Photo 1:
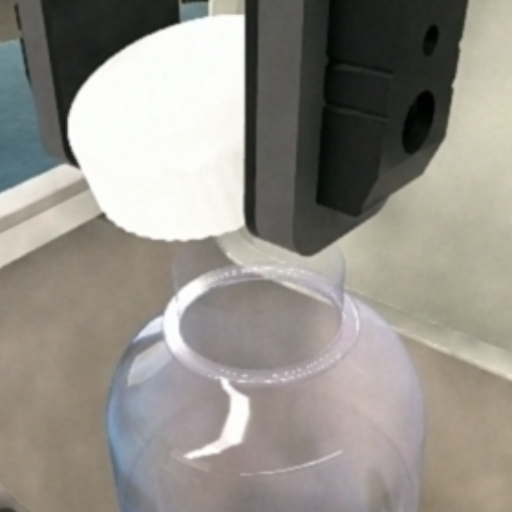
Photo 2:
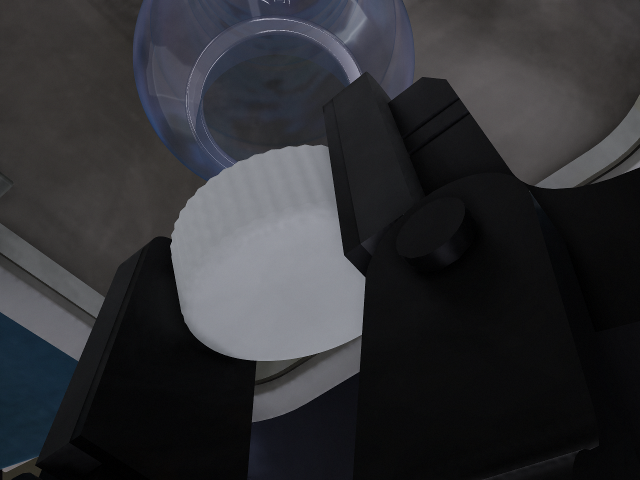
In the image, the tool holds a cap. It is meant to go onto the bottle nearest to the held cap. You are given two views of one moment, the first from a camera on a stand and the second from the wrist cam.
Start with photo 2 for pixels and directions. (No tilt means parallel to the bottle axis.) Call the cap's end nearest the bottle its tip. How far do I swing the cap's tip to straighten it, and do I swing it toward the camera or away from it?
14°, away from the camera
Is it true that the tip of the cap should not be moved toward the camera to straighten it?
Yes
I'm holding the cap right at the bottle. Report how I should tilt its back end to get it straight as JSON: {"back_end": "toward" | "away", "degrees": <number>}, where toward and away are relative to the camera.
{"back_end": "toward", "degrees": 14}
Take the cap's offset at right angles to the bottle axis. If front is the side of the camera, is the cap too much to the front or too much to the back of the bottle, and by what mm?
Too much to the back, 6.0 mm.
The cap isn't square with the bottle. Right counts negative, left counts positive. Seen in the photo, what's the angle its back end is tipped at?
-11°
